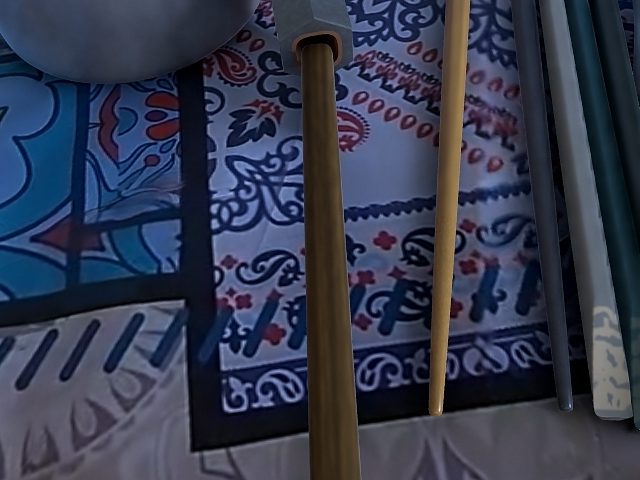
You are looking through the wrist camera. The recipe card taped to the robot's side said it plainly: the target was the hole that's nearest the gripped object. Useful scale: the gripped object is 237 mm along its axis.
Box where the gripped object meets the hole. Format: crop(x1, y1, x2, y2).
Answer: crop(230, 0, 400, 170)
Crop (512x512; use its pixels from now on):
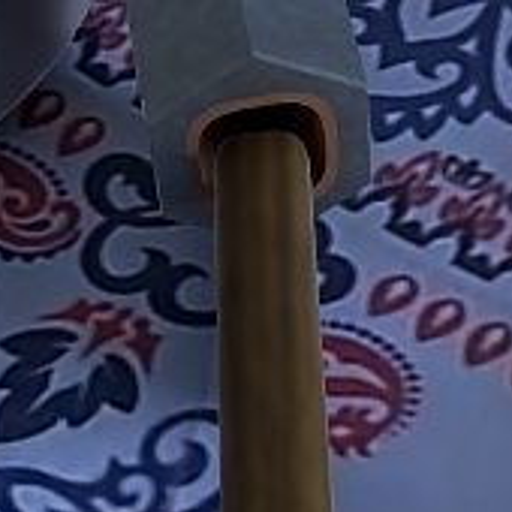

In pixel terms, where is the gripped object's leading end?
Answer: [262, 166]

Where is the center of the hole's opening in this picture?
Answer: [263, 155]

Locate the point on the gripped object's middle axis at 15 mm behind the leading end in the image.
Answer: [267, 289]

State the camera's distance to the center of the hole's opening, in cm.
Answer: 16.2 cm

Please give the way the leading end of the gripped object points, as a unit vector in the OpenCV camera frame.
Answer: [-0.03, -0.75, 0.66]

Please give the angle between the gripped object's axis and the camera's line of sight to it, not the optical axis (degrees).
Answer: 34

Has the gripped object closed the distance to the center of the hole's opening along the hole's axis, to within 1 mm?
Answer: yes

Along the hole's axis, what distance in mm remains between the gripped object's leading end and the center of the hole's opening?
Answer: 0.6 mm

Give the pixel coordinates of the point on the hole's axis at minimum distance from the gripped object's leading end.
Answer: [264, 160]

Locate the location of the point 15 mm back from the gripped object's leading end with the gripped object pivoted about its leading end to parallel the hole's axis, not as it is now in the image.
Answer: [294, 313]

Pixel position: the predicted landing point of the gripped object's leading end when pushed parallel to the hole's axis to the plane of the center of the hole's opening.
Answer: [261, 161]

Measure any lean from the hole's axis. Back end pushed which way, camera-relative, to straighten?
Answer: Away from the camera.

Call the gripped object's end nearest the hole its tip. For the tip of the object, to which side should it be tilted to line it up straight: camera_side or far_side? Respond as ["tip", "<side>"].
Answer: ["tip", "camera_side"]

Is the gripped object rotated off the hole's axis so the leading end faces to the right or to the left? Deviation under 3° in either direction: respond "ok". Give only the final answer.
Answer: right

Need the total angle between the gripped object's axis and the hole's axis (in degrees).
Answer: 11

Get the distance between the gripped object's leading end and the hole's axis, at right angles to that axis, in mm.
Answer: 0.6
